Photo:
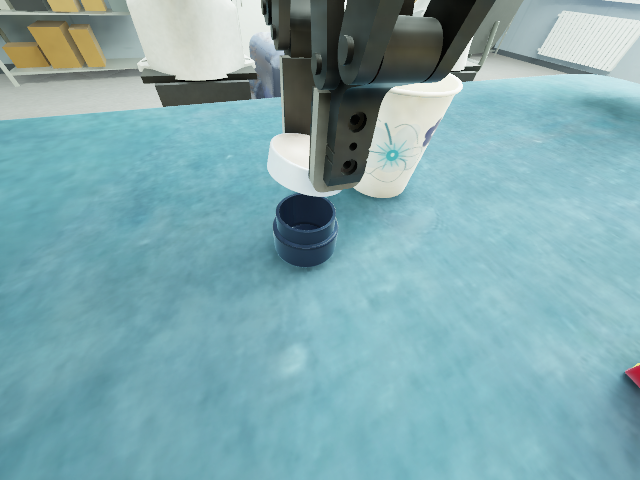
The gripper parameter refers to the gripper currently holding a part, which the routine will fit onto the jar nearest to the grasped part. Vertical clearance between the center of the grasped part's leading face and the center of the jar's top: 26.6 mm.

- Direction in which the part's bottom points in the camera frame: [-0.27, 0.71, 0.65]
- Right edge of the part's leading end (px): (343, 182)
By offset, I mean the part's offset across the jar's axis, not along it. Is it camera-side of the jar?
Yes.
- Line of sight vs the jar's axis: 49°
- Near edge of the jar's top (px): (305, 232)
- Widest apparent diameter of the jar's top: 61 px
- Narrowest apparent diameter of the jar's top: 40 px
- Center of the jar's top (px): (306, 210)
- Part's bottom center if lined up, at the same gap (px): (307, 171)
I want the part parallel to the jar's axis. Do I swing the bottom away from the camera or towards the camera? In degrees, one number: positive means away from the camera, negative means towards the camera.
5
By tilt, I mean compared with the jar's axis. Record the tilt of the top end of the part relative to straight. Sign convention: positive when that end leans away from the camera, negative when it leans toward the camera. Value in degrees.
5°
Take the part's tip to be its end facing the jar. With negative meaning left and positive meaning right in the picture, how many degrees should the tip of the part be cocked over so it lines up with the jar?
13°
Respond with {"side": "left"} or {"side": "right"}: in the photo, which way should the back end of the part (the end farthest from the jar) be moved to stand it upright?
{"side": "left"}
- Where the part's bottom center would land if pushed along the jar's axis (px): (305, 212)
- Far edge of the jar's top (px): (306, 192)
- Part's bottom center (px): (306, 173)
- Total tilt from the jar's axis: 14°
